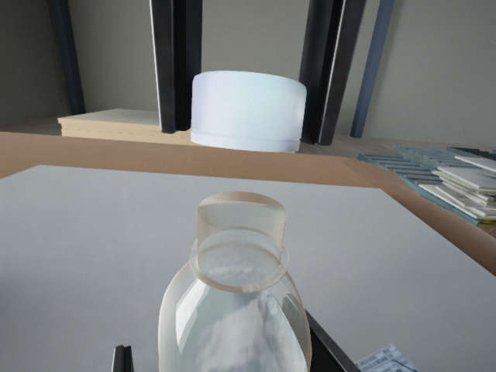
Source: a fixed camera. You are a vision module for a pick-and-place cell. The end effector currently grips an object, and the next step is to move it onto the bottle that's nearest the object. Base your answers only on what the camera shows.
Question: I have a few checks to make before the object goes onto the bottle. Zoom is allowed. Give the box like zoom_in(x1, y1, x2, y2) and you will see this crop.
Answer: zoom_in(100, 70, 320, 290)
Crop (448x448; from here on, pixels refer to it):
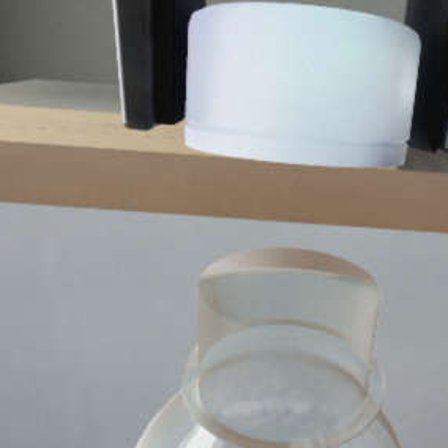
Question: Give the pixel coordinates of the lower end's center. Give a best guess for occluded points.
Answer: [295, 151]
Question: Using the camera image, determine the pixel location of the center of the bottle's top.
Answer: [290, 283]
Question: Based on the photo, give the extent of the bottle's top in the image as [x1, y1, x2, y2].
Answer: [198, 247, 379, 333]
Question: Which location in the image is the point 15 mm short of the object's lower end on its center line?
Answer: [303, 60]
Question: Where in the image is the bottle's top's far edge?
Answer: [292, 247]
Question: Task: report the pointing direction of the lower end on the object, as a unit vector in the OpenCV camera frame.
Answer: [-0.09, 0.96, 0.25]
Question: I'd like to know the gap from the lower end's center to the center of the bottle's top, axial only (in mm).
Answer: 23.1
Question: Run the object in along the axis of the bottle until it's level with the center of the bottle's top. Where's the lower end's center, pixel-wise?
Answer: [287, 271]
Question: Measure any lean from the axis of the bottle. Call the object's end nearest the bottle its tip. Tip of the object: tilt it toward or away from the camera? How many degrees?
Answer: Away, 7°
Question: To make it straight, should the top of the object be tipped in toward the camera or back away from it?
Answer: It should be tipped 7 degrees in toward the camera.
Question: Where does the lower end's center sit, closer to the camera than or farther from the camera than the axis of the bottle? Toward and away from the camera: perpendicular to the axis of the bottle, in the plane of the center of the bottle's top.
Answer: farther
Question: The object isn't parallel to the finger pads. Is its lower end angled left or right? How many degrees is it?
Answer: 0°
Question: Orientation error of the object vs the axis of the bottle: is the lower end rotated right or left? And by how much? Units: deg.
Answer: 1° left
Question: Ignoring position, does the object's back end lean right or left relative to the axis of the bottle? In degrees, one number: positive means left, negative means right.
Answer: -1
